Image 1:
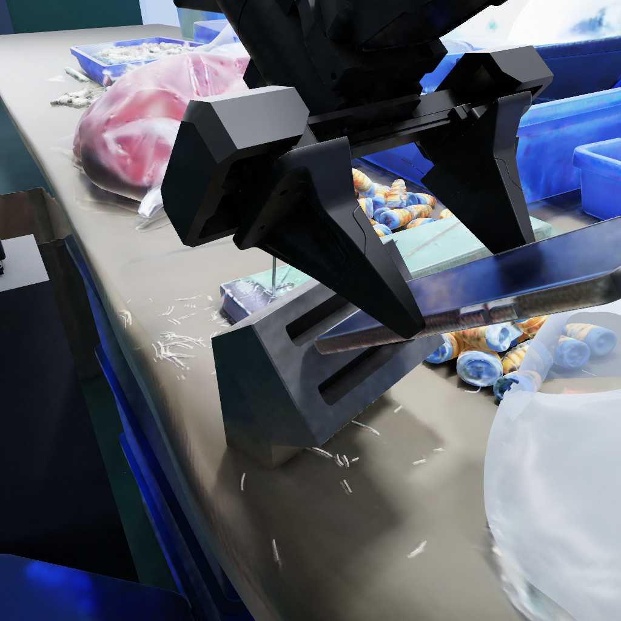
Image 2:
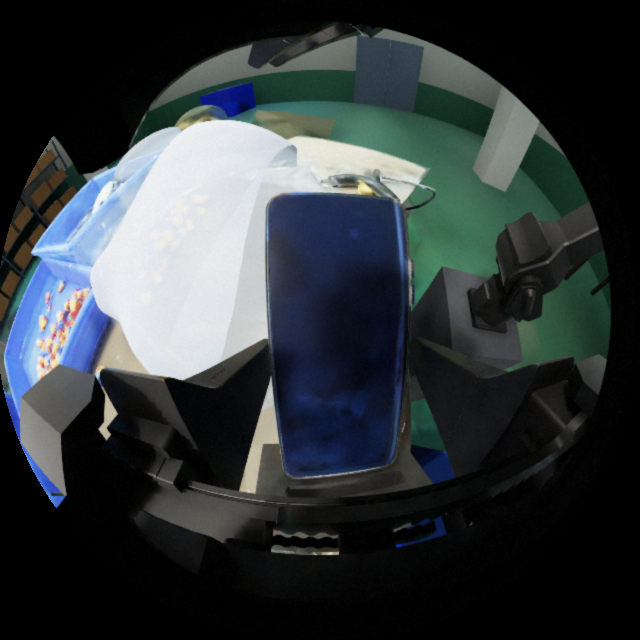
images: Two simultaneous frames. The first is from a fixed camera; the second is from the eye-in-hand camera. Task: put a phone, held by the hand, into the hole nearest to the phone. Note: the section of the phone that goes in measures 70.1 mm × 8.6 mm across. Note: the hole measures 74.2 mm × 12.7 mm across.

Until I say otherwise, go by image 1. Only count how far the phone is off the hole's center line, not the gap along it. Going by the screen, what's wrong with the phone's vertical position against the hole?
It's low
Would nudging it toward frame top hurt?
No
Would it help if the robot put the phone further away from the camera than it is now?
No
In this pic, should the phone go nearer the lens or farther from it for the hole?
Nearer
